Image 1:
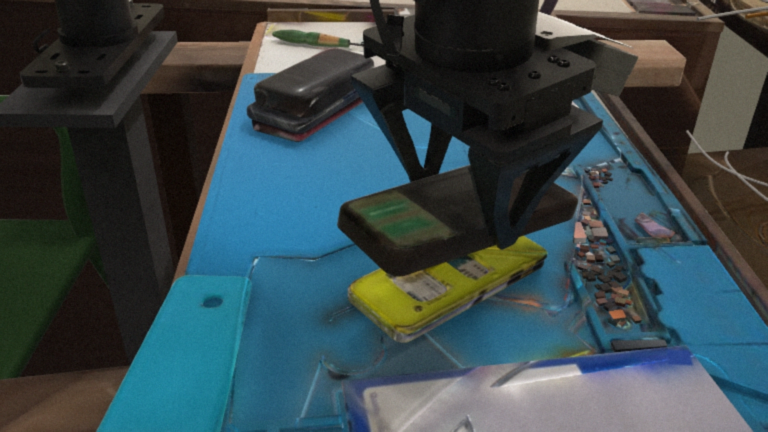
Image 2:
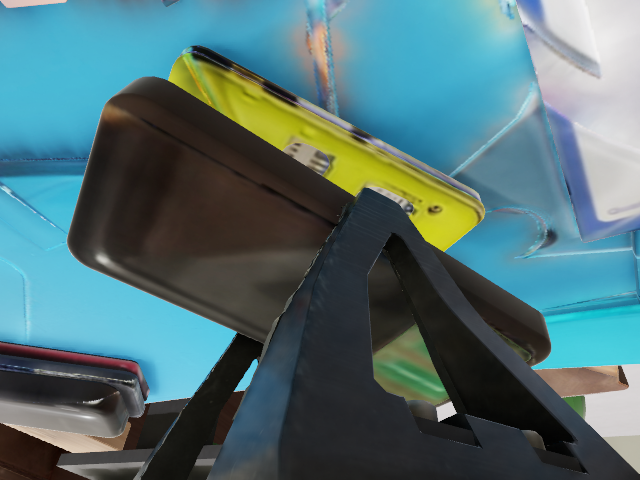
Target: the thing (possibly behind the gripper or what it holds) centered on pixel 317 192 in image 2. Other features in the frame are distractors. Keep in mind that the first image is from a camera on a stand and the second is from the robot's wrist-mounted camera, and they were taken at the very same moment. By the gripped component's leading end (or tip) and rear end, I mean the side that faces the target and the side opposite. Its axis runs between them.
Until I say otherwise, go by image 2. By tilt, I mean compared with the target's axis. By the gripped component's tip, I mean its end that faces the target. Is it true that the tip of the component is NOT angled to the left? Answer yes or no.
yes

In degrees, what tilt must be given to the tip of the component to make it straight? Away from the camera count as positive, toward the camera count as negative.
-4°

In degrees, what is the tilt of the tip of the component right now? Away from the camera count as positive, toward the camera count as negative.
+4°

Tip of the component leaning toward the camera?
No

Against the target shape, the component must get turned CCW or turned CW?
CCW

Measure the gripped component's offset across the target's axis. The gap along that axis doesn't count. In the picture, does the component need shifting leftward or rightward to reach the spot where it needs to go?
It needs shifting leftward.

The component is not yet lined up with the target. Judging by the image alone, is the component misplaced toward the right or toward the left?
Toward the right

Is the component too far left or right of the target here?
right
